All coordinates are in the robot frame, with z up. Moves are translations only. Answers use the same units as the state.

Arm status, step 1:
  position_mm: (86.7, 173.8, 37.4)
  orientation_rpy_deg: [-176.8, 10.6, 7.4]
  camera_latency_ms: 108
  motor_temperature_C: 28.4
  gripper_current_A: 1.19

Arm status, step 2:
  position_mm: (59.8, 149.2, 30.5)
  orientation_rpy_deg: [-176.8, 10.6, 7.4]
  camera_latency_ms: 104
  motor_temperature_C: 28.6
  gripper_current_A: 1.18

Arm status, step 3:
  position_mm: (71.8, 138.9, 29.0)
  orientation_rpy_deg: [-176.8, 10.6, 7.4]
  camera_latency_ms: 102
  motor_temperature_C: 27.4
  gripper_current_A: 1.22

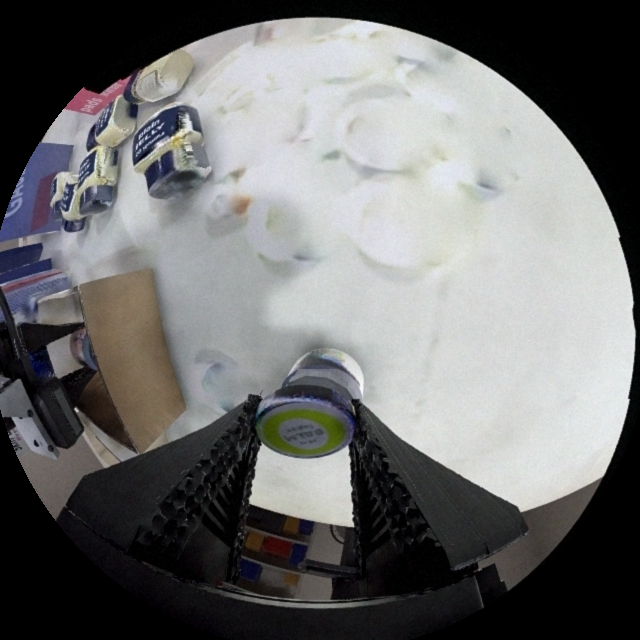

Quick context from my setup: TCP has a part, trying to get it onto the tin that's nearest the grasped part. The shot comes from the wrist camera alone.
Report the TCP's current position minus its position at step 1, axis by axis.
(-14.9, -34.9, -8.4)
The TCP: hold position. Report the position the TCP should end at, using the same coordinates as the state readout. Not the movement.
(71.8, 138.9, 29.0)
